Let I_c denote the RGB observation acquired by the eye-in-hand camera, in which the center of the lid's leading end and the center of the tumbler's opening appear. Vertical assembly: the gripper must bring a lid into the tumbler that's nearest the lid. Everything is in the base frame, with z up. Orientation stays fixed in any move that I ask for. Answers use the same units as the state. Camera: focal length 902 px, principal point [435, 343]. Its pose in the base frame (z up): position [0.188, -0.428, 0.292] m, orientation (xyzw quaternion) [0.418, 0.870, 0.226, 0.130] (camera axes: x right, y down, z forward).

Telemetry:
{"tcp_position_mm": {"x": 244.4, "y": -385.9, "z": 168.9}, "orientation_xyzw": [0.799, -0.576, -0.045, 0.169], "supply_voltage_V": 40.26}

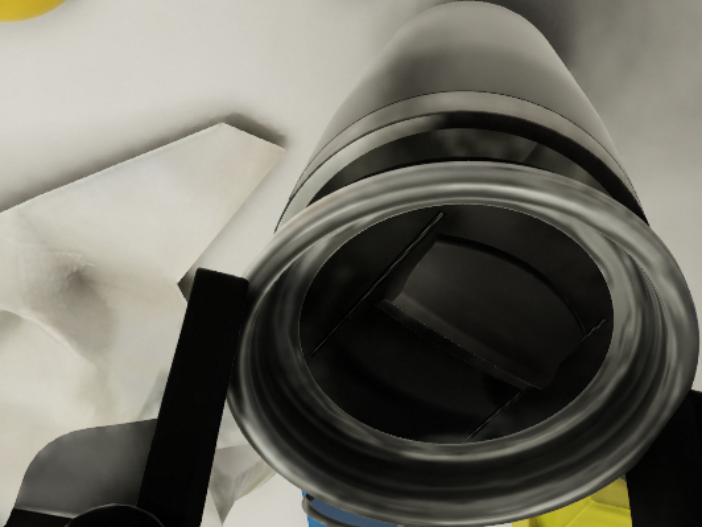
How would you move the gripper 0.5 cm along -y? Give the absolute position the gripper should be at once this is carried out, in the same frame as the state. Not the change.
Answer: {"x": 244.4, "y": -390.9, "z": 168.9}
